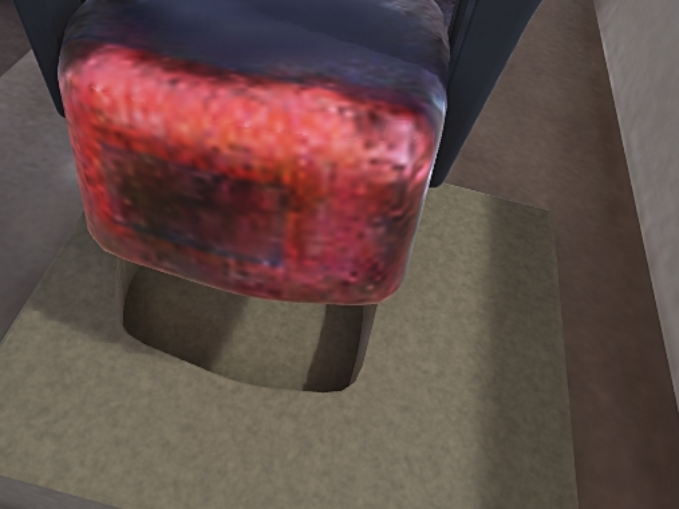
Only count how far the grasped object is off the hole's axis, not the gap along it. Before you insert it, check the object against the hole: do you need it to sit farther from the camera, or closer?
Farther
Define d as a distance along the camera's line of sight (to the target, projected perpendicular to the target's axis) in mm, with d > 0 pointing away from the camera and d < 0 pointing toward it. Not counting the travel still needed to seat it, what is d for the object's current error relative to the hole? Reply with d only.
-5.5
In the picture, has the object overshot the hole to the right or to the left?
It has overshot to the left.
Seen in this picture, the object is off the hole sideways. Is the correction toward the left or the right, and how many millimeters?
Toward the right, 0.8 mm
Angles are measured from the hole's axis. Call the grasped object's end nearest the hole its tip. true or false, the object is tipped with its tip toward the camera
true
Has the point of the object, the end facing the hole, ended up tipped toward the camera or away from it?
Toward the camera
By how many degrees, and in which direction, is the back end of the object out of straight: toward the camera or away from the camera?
8.9°, away from the camera
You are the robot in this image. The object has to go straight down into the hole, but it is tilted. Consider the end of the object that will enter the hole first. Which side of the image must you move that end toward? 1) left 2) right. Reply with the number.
1
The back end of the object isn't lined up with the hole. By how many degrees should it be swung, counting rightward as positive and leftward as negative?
+4.7°
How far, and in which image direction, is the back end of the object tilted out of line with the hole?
4.7° to the left
